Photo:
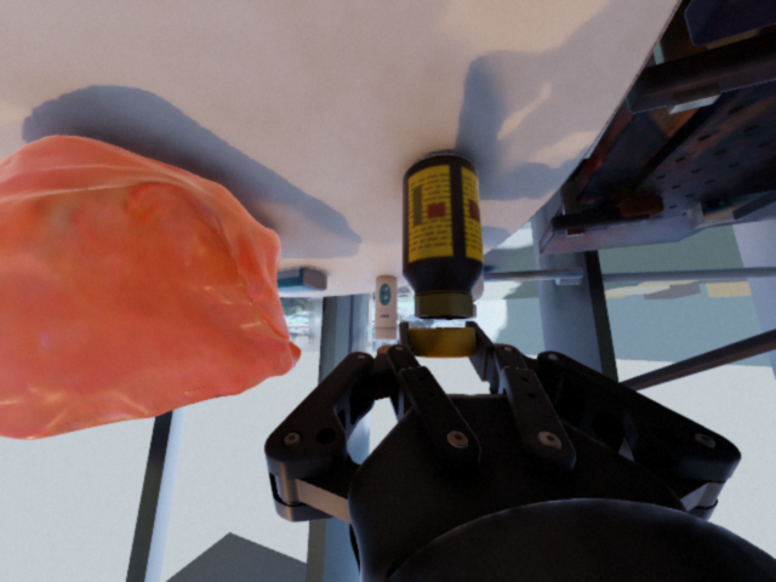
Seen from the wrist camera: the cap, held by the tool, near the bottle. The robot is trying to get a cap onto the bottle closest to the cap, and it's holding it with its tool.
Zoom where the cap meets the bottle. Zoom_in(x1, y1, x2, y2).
zoom_in(380, 270, 510, 400)
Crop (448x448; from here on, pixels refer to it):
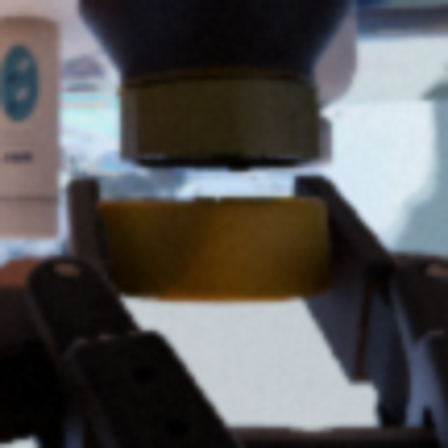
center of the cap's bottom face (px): (205, 197)
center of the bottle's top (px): (218, 164)
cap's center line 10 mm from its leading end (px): (207, 253)
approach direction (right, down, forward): [0.01, -0.98, 0.19]
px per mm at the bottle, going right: 5.6
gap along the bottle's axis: 6.0 mm
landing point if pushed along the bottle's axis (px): (205, 164)
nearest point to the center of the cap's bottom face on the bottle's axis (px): (219, 197)
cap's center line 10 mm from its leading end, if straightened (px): (207, 253)
